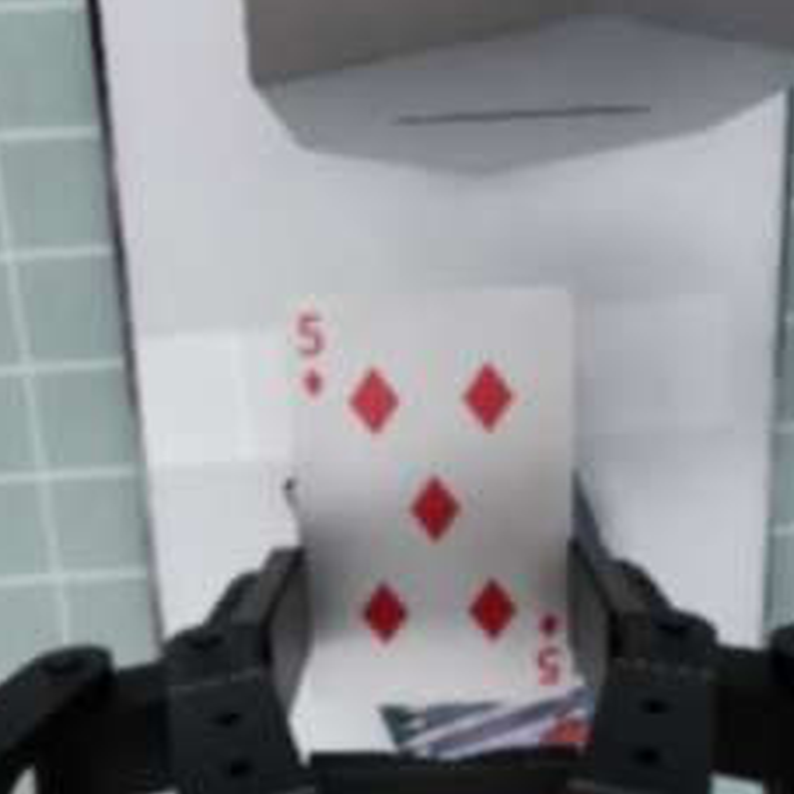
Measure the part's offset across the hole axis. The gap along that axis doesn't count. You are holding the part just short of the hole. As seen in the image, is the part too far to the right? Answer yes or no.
No

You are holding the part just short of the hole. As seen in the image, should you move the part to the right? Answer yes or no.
Yes

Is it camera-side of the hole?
Yes.

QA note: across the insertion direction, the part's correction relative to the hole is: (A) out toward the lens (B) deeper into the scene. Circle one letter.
B

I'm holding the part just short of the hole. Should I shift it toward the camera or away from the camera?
I should shift it away from the camera.
